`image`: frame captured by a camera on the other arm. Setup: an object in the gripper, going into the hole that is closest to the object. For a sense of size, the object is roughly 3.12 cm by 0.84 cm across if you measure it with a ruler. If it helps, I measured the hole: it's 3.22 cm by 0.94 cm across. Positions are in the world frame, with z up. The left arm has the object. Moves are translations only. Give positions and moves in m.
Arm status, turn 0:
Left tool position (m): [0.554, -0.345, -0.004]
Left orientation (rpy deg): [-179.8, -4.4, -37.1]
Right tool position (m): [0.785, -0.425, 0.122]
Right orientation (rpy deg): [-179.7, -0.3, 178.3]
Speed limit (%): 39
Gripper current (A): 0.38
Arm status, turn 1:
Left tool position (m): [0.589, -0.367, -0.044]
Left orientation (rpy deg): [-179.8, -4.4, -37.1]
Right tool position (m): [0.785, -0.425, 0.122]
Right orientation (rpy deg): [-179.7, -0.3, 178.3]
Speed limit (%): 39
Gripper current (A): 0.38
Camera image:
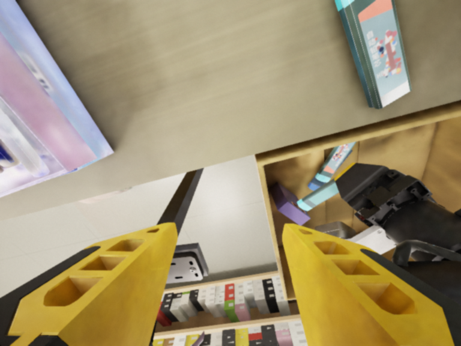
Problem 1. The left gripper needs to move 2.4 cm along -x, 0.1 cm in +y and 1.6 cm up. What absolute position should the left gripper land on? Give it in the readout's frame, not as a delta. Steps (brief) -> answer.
Now at [0.589, -0.367, -0.044]
Move by [-0.024, 0.001, 0.016]
x: 0.589 - 0.024 = 0.565
y: -0.367 + 0.001 = -0.366
z: -0.044 + 0.016 = -0.028
Answer: [0.565, -0.366, -0.028]
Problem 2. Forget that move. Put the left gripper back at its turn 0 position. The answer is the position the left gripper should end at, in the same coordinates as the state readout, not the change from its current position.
[0.554, -0.345, -0.004]
